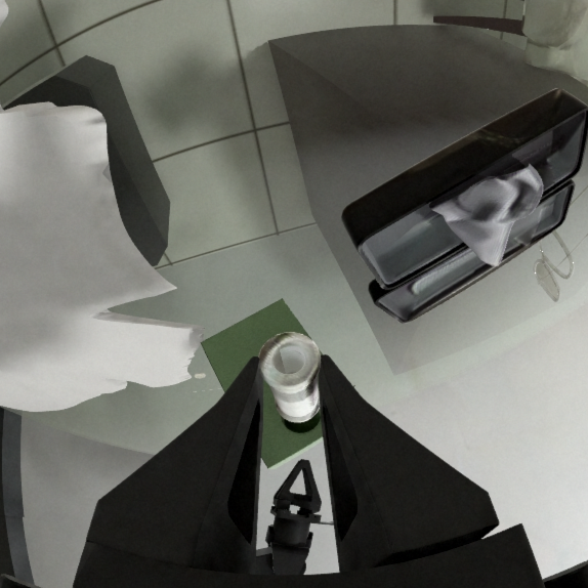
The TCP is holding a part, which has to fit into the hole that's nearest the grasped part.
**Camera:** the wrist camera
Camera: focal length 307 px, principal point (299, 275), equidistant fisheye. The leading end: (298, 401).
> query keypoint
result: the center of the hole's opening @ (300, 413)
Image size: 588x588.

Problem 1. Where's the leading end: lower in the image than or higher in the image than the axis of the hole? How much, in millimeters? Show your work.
Leading end at (298, 401), hole at (300, 413)
Gap along the axis ≈ 32.4 mm
Pushed straight in, it lands at (301, 413)
Its miss has a component of 0.2 px down in the image
Scale that way ≈ 1.66 px/mm
Offset = 0.2 / 1.66 = 0.1 mm
Final answer: lower, 0.1 mm
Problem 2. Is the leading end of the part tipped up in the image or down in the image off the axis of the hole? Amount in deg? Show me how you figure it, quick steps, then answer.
Leading end at (298, 401)
30 mm back along its center line: (292, 379)
If it were straight, that would be at (293, 384)
The difference has a component of 4.5 px up in the image
At about 2.42 px/mm, that's 4.5 / 2.42 = 1.9 mm
Its rear end leans asin(1.9 / 30) = 4° that way, so its leading end points down in the image
Final answer: down, 4 deg
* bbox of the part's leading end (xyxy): [275, 380, 320, 422]
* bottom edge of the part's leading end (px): (297, 422)
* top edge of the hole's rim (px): (300, 394)
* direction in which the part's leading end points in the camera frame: [0.07, 0.64, 0.76]
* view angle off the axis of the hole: 11 deg
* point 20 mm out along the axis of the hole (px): (298, 406)
